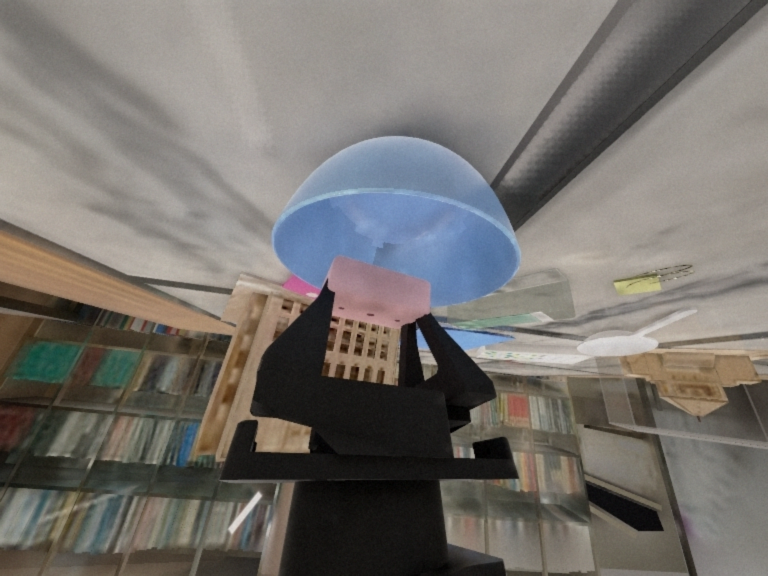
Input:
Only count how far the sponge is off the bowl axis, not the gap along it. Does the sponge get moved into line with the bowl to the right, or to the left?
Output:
right
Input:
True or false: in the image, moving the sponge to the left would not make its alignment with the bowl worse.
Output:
False
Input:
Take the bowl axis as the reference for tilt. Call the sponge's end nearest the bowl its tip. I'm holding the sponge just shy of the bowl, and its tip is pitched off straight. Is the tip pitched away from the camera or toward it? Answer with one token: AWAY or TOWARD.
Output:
AWAY
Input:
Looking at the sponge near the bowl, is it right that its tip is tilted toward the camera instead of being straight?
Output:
No
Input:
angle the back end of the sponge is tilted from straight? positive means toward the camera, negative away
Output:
+4°
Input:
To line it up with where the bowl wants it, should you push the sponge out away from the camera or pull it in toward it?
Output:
Pull in
